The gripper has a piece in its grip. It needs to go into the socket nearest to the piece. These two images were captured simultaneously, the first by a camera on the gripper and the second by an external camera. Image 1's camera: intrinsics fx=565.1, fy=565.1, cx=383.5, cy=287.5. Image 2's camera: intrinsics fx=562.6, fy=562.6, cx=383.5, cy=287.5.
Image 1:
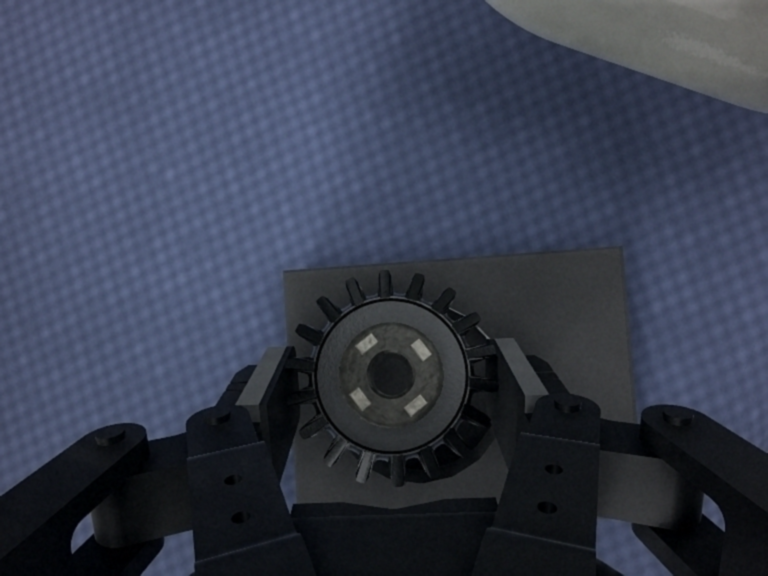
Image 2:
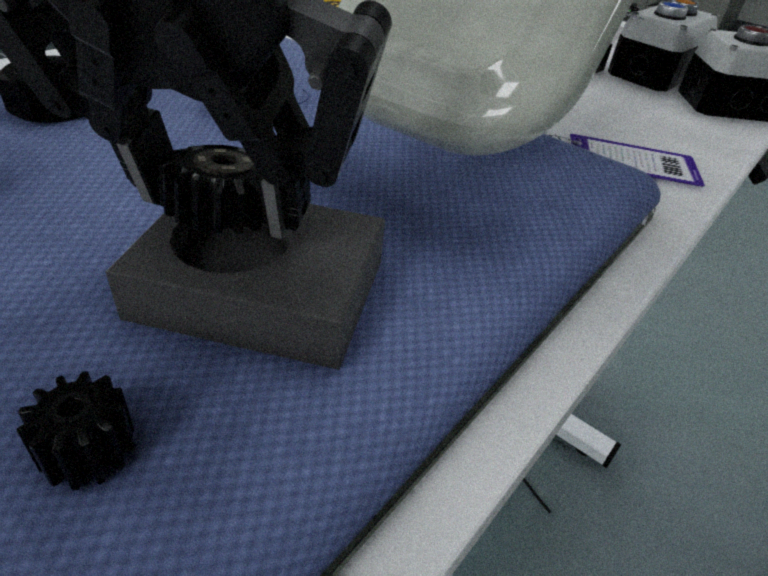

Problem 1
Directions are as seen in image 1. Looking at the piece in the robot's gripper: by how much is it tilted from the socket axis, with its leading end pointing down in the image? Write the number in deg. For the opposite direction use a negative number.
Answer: 9
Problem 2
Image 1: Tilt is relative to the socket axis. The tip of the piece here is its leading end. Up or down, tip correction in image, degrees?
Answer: Up 9°
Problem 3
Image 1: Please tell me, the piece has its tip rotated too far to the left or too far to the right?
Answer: Too far to the left.
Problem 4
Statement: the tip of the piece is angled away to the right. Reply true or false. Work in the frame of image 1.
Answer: false
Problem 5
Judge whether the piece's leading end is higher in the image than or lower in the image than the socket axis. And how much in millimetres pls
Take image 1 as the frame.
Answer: higher, 5.4 mm
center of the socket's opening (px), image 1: (415, 391)
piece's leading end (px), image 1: (391, 376)
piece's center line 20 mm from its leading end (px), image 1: (391, 374)
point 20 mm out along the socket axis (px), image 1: (414, 402)
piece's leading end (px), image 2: (223, 207)
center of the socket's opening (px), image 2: (232, 235)
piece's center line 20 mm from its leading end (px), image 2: (224, 165)
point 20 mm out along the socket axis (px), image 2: (228, 197)
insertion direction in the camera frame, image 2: [-0.08, 0.76, 0.65]
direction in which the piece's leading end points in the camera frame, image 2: [-0.18, 0.83, 0.54]
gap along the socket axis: 10.4 mm
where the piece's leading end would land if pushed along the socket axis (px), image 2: (225, 226)
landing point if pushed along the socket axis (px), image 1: (393, 372)
